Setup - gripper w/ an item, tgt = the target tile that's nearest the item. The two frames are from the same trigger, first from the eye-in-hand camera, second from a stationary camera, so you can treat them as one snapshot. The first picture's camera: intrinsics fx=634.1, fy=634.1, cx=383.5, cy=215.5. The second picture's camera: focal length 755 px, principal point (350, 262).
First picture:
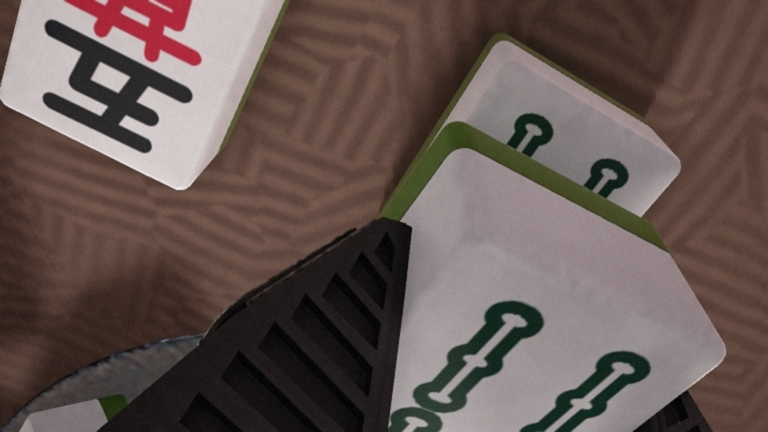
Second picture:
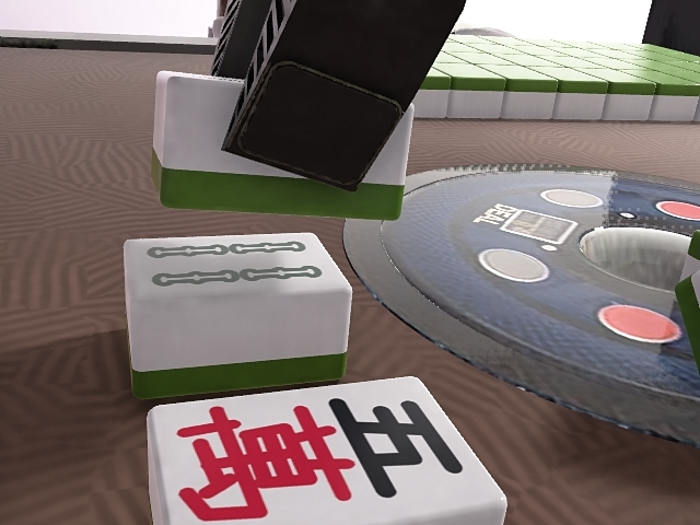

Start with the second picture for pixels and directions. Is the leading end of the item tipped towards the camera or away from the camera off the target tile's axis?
Towards

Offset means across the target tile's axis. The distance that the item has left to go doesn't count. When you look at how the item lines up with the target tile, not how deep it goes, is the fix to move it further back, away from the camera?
Yes

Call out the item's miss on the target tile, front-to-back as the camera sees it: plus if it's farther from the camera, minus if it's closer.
-6.9 mm

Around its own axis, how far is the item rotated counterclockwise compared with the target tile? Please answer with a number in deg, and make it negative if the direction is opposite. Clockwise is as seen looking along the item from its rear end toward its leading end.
-1
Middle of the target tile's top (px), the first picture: (513, 229)
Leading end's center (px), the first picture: (457, 290)
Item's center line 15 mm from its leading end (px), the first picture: (470, 365)
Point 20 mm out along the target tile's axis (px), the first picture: (527, 292)
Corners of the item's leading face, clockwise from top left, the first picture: (450, 110), (658, 223), (462, 415), (283, 348)
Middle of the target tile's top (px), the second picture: (234, 261)
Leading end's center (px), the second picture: (270, 200)
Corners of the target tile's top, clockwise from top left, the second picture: (122, 237), (315, 230), (356, 288), (129, 302)
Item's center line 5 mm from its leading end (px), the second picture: (272, 177)
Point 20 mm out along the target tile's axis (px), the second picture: (236, 181)
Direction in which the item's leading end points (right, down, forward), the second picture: [-0.11, 0.96, 0.24]
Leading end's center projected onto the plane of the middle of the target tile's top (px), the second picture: (266, 274)
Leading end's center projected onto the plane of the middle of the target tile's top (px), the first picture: (455, 233)

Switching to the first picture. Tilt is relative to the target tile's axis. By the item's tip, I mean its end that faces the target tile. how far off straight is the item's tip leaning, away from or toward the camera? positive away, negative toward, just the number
-9°
